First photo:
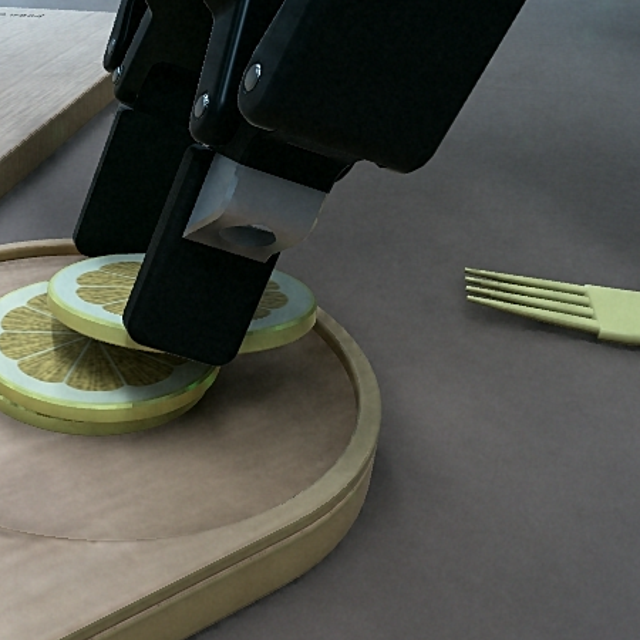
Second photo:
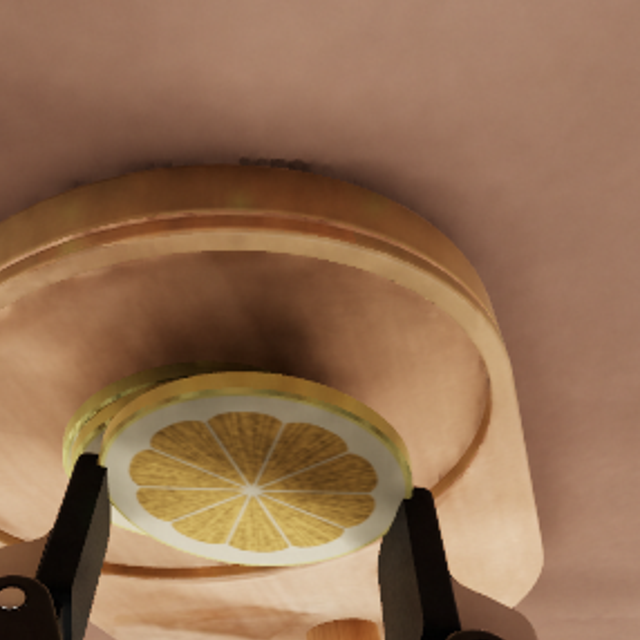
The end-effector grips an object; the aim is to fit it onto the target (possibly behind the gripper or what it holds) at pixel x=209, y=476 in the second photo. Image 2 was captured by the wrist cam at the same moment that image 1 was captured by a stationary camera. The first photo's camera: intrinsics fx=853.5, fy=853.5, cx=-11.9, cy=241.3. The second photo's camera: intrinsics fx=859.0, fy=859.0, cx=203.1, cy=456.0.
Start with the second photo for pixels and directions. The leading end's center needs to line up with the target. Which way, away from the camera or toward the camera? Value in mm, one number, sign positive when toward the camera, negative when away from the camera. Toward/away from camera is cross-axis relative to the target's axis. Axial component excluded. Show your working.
The second photo: leading end at [253, 472], target at [209, 476]
The first photo: leading end at [177, 305], target at [94, 332]
Let g be the gap along the axis, d the offset away from the second photo's camera, and s the offset to the right in the second photo
s ≈ 8.9 mm
In the second photo it looks -0.1 mm out along the axis: 0.85 g + 0.53 d - 0.02 s = -0.1
In the first photo it looks 18.1 mm across the axis (right is positive): -0.95 d + 0.3 s = 18.1
Solving: g = 10.2 mm, d = -16.2 mm
Answer: -16.2
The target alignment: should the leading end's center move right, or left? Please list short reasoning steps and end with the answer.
Leading end at [253, 472], target at [209, 476]
Gap along the axis ≈ 10.0 mm
Pushed straight on, it lands at [248, 428]
Its miss has a component of 43.8 px right
Scale that way ≈ 4.94 px/mm
Offset = 43.8 / 4.94 = 8.9 mm
Answer: left
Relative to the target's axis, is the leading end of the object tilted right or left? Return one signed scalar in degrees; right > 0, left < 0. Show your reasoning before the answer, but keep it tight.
Leading end at [253, 472]
10 mm back along its center line: [249, 517]
If it were straight, that would be at [259, 518]
The difference has a component of 9.2 px left
At about 5.51 px/mm, that's 9.2 / 5.51 = 1.7 mm
Its back end leans asin(1.7 / 10) = 10° that way, so its leading end points right
Answer: 10
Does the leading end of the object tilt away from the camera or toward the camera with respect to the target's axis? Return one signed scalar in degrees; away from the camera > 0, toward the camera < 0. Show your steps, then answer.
If it were straight, the object would be seen about 58° from end-on
It's seen about 56° from end-on
Its back end leans 58 - 56 = 2° toward the camera, so its leading end points away from the camera
Answer: 2
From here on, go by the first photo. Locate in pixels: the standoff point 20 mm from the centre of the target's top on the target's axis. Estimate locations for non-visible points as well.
[96, 256]
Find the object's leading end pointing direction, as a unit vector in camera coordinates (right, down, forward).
[0.01, 0.97, 0.26]
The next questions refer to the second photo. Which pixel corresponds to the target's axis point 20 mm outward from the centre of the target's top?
[216, 562]
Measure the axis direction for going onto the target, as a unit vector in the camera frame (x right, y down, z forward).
[-0.07, -0.83, 0.55]
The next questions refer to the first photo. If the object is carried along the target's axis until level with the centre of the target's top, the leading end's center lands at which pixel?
[174, 343]
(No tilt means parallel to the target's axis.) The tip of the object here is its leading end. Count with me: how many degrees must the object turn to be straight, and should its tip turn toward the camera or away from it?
10 degrees, away from the camera.
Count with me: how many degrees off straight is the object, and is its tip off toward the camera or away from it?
10 degrees, toward the camera.
